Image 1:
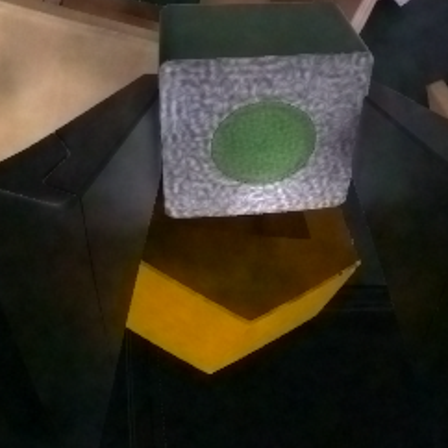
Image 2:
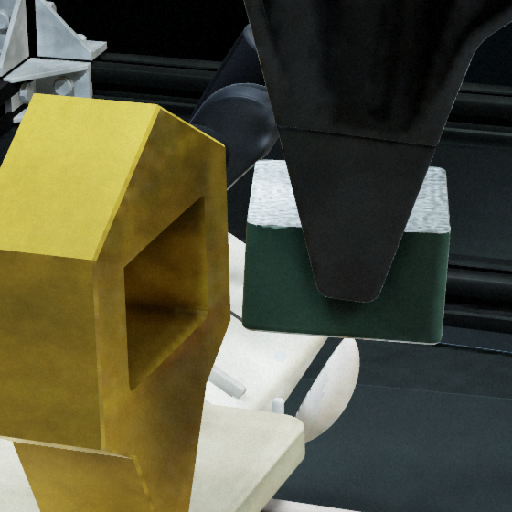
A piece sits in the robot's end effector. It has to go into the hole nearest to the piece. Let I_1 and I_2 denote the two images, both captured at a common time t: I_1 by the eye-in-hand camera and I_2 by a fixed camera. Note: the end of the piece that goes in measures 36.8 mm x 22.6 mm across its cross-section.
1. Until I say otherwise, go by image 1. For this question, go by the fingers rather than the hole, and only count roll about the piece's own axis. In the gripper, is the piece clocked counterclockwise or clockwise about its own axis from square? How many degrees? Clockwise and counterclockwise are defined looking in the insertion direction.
6° counterclockwise
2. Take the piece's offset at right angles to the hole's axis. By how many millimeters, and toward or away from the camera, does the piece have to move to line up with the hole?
11 mm away from the camera.
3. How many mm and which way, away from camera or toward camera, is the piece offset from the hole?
11 mm toward the camera.
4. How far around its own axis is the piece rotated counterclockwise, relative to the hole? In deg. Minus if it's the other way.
-2
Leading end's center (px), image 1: (250, 179)
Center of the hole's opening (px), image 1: (227, 192)
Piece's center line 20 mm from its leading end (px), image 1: (254, 104)
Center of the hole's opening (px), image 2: (167, 292)
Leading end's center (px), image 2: (247, 243)
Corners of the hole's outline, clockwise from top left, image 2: (123, 266), (204, 193), (208, 316), (129, 395)
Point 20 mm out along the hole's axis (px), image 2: (265, 303)
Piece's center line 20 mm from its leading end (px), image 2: (352, 249)
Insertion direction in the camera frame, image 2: [-0.91, -0.12, 0.39]
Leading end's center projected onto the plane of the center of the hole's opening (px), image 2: (169, 235)
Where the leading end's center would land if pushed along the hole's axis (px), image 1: (225, 224)
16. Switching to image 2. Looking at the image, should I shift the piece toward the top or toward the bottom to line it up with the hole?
Shift it toward the bottom of the image.
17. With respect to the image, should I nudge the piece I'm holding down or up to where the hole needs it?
down
